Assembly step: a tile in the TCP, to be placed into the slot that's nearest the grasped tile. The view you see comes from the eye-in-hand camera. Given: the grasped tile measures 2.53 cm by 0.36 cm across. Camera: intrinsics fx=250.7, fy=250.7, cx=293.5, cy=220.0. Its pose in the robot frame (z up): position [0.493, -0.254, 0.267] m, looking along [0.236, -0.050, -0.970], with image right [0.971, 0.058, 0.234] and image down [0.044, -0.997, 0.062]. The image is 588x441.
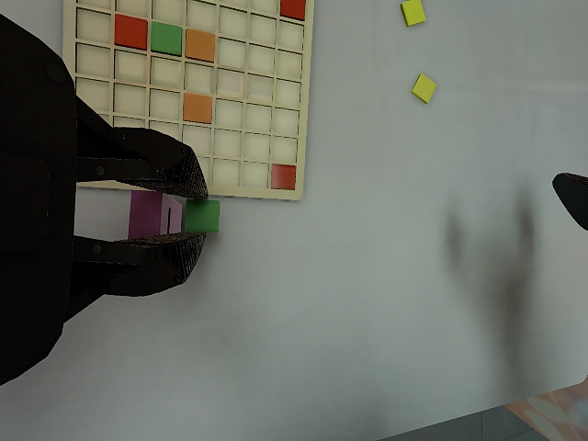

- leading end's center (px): (186, 214)
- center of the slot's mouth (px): (168, 226)
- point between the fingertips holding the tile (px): (201, 215)
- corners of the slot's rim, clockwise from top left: (168, 208), (170, 209), (168, 243), (166, 244)
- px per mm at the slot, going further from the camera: 0.3
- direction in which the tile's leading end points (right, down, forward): [-0.99, -0.05, -0.16]
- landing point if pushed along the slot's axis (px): (167, 214)
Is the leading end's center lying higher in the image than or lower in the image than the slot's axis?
higher
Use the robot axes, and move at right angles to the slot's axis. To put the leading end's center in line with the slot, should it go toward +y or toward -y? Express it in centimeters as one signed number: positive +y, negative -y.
-1.0
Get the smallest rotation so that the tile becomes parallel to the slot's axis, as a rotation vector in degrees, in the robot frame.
[0, 5, 0]
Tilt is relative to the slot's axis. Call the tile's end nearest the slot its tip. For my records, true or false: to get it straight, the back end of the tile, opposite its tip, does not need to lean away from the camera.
False
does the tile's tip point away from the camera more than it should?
yes
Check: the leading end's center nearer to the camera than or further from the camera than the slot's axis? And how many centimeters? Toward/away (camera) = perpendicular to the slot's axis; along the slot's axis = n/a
Can't tell exactly from this view: probably between 1.5 cm nearer and 0.2 cm nearer. I'd look again from closer, or from another side.
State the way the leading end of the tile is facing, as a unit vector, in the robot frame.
[-1.00, 0.00, -0.08]
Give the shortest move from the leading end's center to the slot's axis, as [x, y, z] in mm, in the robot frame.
[0.0, -10.0, -4.4]
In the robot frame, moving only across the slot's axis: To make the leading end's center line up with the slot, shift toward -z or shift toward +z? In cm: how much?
Can't tell exactly from this view: somewhere between 1.3 cm -z and 0.0 cm. A closer look or another angle would help.
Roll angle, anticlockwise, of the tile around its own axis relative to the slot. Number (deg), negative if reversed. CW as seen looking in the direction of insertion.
5
